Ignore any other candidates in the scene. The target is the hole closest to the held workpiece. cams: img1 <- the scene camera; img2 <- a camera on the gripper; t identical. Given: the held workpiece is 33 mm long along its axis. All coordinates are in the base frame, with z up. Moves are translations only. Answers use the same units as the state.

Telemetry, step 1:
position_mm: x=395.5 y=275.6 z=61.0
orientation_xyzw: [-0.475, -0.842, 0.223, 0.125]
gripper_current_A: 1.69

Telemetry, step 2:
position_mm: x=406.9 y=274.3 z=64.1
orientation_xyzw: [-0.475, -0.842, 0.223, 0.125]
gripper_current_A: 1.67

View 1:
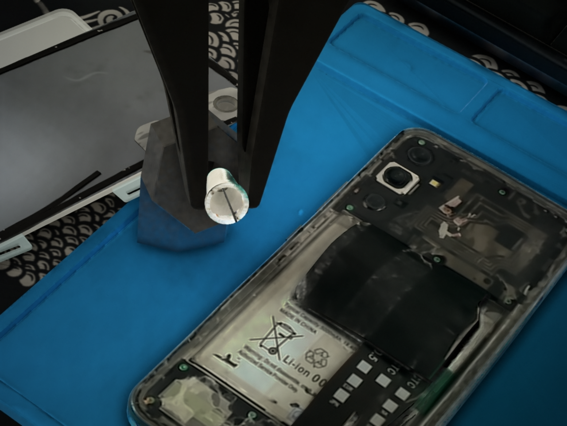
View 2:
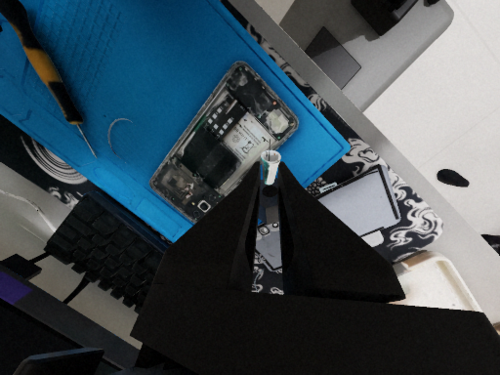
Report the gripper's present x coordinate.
406.9

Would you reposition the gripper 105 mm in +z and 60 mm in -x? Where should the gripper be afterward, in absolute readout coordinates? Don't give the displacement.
x=346.9 y=274.3 z=169.1

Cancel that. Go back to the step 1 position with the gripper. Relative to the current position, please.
x=-11.4 y=1.3 z=-3.1
